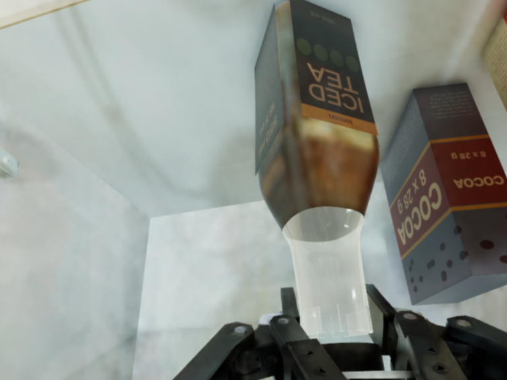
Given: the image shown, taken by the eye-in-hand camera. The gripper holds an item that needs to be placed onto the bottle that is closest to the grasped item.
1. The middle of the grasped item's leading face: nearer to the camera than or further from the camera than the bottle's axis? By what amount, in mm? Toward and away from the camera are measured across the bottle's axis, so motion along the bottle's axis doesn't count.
Unclear from this view: somewhere between 18.0 mm nearer and 8.0 mm further. I'd look again from closer, or from another side.
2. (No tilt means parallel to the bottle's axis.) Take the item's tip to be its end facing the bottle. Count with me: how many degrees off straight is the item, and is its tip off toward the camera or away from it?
4 degrees, away from the camera.
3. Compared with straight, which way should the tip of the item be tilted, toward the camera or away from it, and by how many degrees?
Toward the camera, 4°
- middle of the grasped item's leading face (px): (336, 348)
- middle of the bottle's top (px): (336, 334)
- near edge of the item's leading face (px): (335, 342)
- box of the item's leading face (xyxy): [295, 342, 379, 352]
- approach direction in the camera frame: [-0.04, -0.93, 0.36]
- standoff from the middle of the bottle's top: 6.4 mm
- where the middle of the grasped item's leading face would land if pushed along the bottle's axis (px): (334, 334)
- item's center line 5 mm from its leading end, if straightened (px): (337, 358)
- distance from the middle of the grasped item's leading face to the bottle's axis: 1.1 mm
